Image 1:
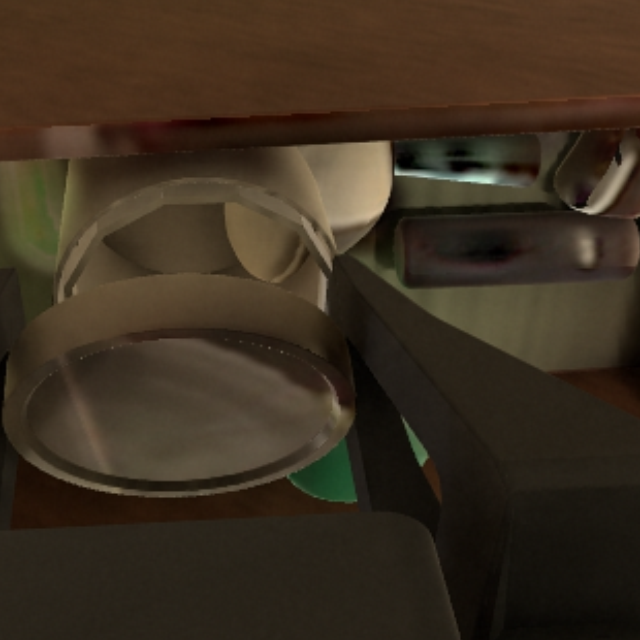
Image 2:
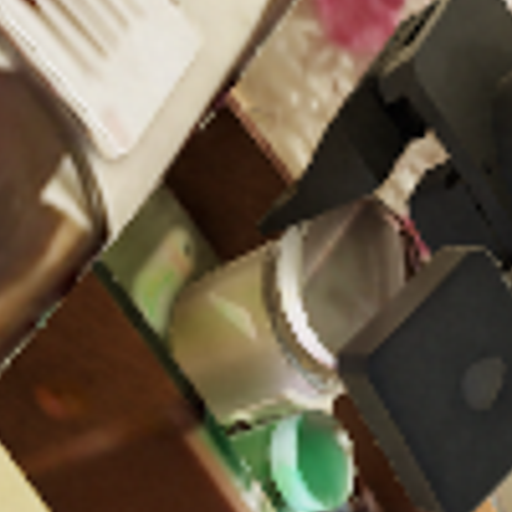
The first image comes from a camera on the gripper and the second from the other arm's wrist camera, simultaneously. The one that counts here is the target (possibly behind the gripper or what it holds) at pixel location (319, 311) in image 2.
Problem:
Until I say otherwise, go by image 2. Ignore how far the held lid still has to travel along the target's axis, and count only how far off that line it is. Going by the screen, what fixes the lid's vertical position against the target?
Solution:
Bring it lower
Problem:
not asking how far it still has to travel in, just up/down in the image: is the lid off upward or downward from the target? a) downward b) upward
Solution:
b
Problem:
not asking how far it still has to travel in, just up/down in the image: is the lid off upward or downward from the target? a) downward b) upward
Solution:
b
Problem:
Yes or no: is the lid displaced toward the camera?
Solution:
Yes
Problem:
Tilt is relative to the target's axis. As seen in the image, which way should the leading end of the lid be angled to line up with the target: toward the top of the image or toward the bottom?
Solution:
bottom
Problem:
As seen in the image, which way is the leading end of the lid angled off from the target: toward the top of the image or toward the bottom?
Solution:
top
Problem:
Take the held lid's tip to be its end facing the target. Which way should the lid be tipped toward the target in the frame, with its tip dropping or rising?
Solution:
dropping
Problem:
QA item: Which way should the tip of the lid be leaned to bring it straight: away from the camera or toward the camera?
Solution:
The tip should be leaned 18° toward the camera.
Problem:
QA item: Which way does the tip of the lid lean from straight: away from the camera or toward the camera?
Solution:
The tip leans 18° away from the camera.
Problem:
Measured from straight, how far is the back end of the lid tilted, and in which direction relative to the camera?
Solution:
18°, toward the camera
